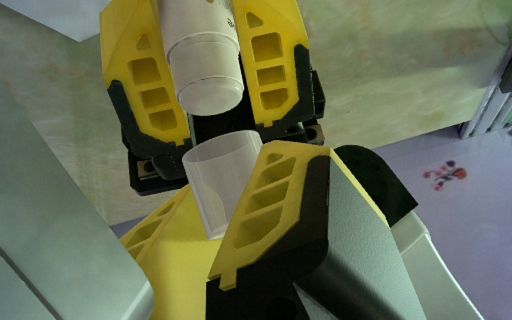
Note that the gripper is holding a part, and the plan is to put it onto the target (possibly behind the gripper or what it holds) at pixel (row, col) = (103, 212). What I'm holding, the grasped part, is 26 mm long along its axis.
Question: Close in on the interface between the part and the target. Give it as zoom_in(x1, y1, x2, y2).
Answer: zoom_in(130, 80, 320, 270)
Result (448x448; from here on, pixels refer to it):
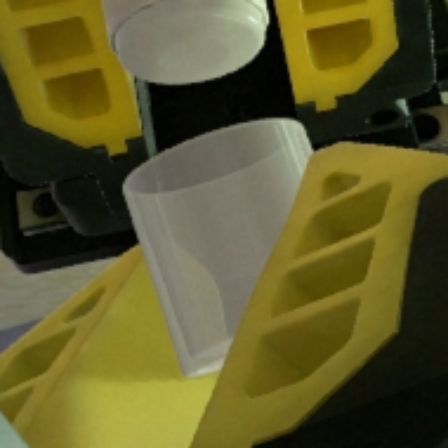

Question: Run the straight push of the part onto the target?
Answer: Not yet. Tilt the part's rear end 7.9 degrees to the left and 6.8 degrees toward the viewer, pivoting on its leading end. Then push it straight on.
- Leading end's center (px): (213, 157)
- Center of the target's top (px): (195, 56)
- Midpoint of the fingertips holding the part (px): (259, 217)
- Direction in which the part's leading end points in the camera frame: [-0.34, -0.92, 0.20]
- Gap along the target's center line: 1.52 cm
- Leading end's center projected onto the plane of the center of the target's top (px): (192, 57)
